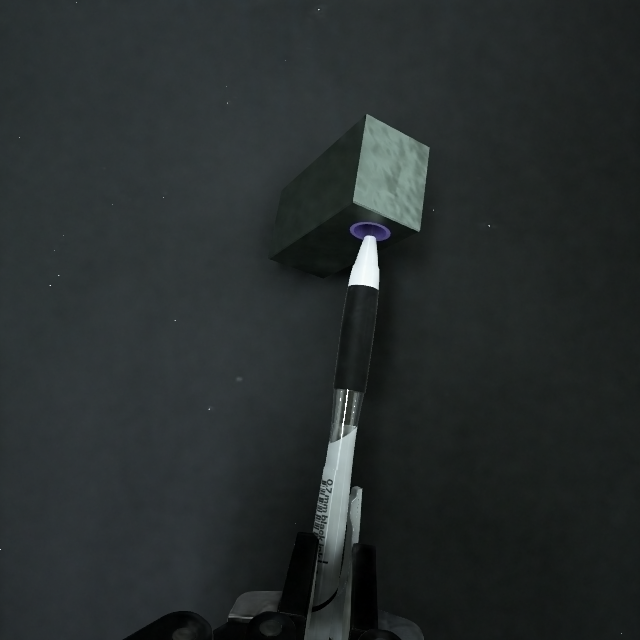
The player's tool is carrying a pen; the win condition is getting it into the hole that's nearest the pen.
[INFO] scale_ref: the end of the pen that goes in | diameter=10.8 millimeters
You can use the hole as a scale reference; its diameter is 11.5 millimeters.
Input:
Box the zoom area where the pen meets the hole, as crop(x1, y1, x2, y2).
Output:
crop(310, 210, 450, 350)
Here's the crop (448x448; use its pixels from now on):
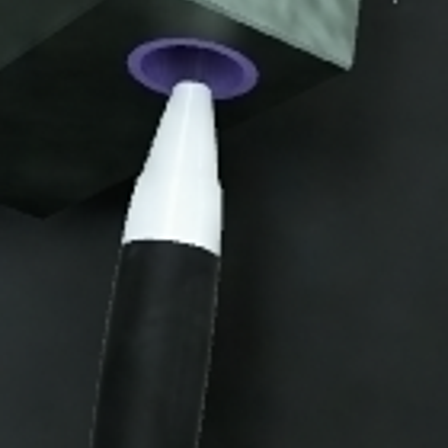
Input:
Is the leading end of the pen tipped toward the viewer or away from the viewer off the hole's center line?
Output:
Toward
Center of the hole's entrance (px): x=192, y=70
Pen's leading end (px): x=192, y=87
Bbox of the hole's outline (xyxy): [139, 45, 244, 94]
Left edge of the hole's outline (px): x=139, y=63
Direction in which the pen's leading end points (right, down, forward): [0.15, -0.97, 0.19]
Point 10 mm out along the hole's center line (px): x=180, y=153
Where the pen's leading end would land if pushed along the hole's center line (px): x=196, y=61
